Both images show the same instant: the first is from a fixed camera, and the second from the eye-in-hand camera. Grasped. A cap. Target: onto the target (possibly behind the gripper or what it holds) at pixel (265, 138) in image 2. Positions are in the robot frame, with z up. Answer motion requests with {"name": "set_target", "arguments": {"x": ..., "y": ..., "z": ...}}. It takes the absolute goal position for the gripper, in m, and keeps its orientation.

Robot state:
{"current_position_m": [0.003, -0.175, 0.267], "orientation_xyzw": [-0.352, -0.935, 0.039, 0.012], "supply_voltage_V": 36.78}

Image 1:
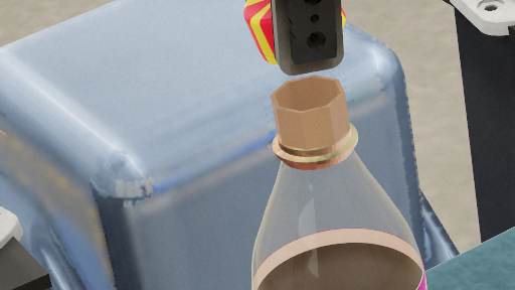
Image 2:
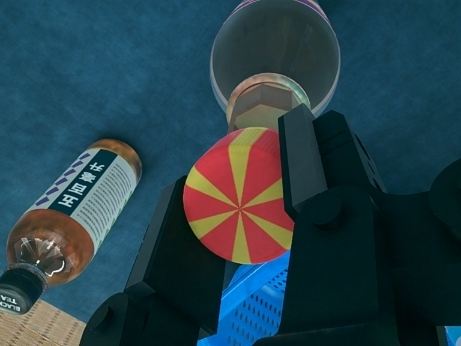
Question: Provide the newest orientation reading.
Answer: [-0.352, -0.935, 0.039, 0.012]
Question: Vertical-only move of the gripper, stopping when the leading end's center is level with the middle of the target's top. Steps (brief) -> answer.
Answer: Now at [0.003, -0.175, 0.267]
Move by [0.000, 0.000, -0.023]
x: 0.003 + 0.000 = 0.003
y: -0.175 + 0.000 = -0.175
z: 0.267 - 0.023 = 0.244
Final answer: {"name": "set_target", "arguments": {"x": 0.003, "y": -0.175, "z": 0.244}}
